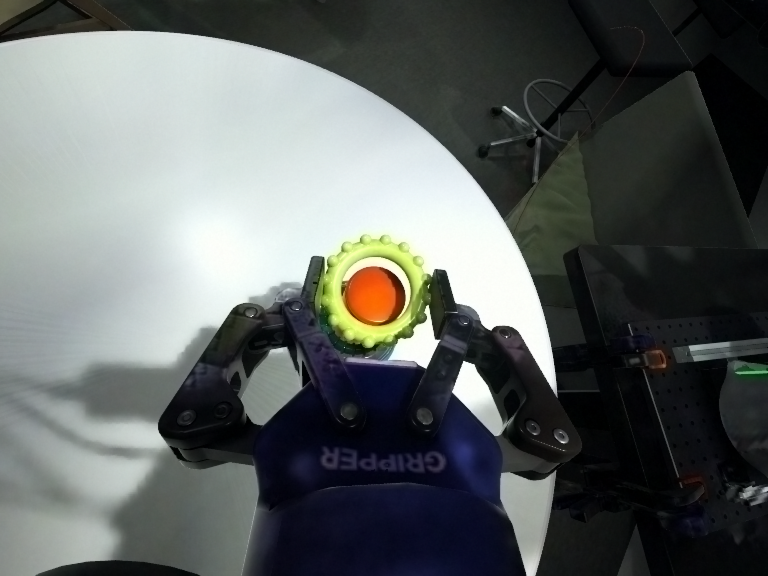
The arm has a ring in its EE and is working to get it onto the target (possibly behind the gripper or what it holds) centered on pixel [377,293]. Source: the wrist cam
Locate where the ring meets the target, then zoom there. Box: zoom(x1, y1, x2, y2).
zoom(260, 200, 430, 370)
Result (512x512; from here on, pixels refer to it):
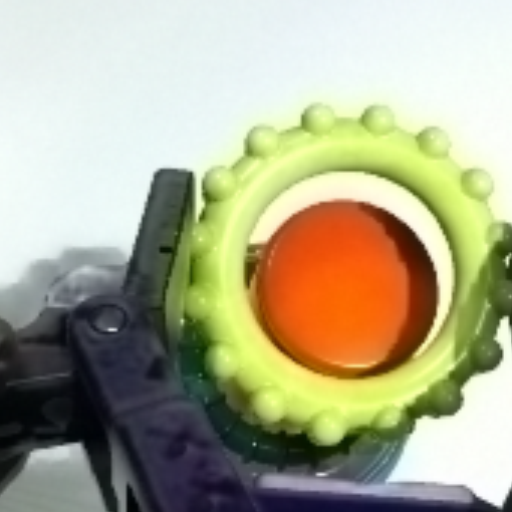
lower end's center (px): [346, 278]
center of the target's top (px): [353, 282]
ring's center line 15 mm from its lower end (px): [355, 268]
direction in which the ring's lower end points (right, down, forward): [-0.13, 0.15, 0.98]
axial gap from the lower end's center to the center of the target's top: 8 mm
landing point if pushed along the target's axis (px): [338, 289]
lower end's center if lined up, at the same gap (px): [361, 271]

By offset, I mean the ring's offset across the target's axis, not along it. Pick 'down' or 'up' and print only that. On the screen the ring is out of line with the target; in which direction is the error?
down

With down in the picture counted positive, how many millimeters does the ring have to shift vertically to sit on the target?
-2 mm

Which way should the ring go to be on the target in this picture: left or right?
right

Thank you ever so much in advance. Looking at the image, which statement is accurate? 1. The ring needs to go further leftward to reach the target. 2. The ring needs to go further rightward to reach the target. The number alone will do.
2

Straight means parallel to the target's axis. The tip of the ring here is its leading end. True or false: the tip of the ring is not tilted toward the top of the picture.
False

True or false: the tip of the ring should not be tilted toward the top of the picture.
True

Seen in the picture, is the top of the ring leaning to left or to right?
left

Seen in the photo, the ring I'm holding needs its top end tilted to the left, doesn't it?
No
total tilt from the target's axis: 11 degrees
